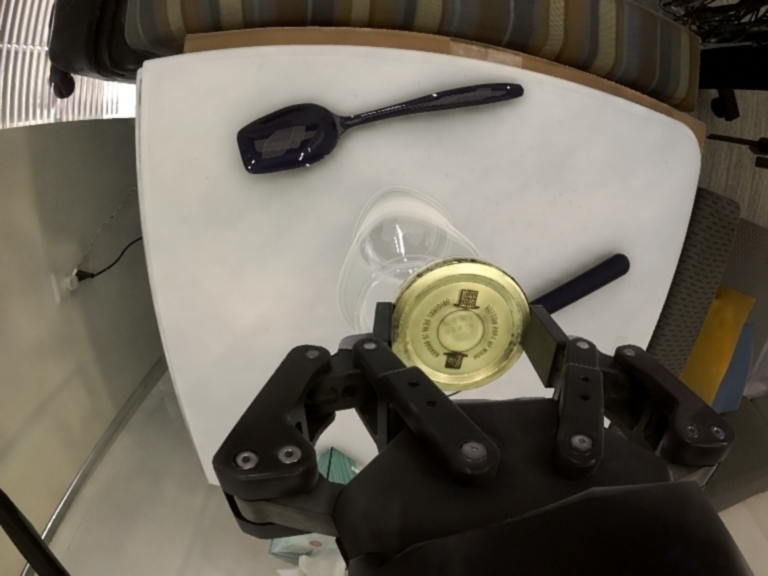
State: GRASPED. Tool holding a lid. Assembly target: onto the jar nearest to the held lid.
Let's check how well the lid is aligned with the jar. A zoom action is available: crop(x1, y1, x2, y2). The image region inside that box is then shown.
crop(290, 180, 650, 540)
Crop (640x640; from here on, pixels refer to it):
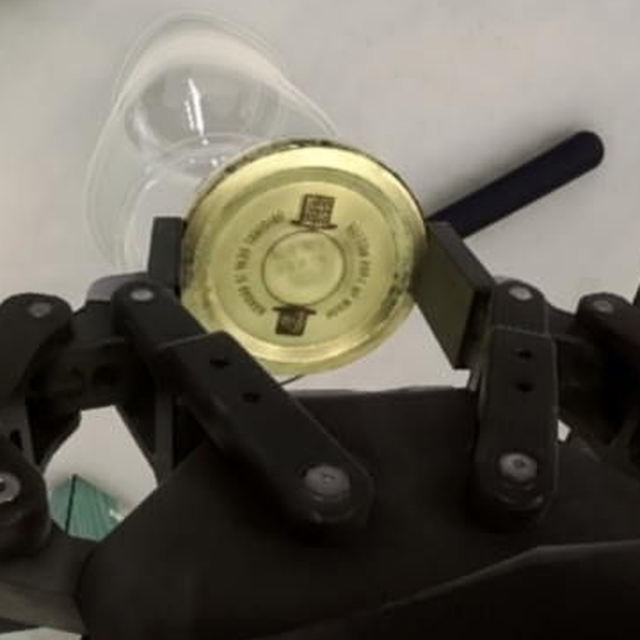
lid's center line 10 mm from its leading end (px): (305, 270)
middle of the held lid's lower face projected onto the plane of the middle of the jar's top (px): (295, 240)
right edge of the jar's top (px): (330, 228)
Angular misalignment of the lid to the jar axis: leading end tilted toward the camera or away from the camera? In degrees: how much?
3° away
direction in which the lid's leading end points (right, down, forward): [0.03, -0.36, 0.93]
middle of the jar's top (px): (224, 256)
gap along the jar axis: 6.6 mm
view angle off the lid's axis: 28°
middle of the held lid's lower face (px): (299, 252)
